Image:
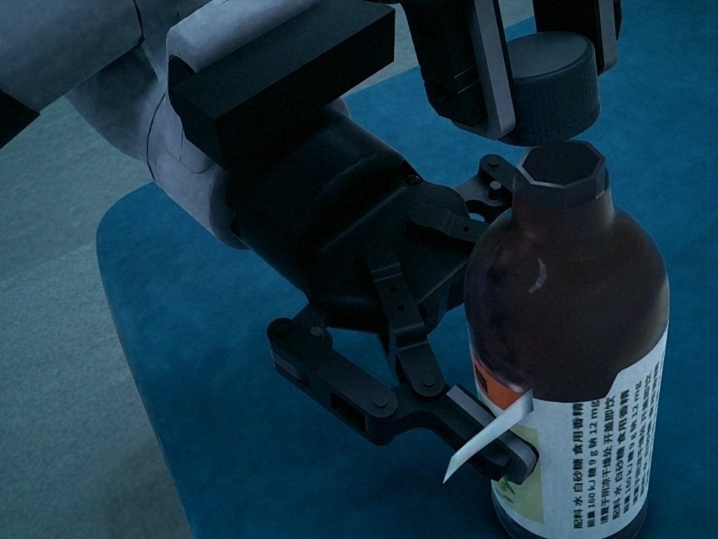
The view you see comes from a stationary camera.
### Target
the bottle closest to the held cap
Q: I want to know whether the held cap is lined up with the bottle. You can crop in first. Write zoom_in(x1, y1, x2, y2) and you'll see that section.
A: zoom_in(430, 0, 660, 230)
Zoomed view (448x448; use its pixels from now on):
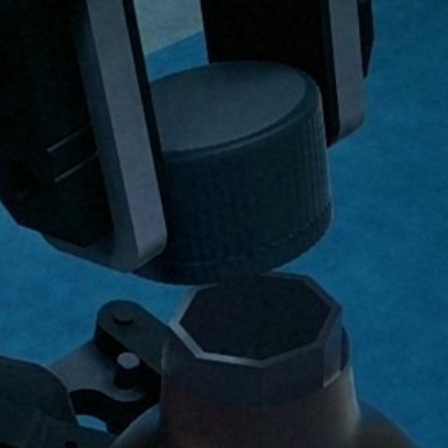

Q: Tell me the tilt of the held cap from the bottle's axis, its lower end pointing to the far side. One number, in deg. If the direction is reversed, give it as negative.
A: -5

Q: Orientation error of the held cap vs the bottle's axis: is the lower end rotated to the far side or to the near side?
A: near side

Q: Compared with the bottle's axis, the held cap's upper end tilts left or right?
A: left

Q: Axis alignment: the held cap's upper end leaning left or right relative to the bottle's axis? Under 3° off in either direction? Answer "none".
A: left

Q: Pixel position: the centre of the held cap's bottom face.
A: (221, 230)

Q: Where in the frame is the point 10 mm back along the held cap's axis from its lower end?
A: (212, 165)

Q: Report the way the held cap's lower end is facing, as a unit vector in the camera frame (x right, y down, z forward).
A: [0.26, 0.77, 0.58]

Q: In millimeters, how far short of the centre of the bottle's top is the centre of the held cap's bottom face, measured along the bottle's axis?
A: 14.6 mm

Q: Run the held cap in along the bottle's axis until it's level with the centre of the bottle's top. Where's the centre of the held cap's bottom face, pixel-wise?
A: (224, 316)
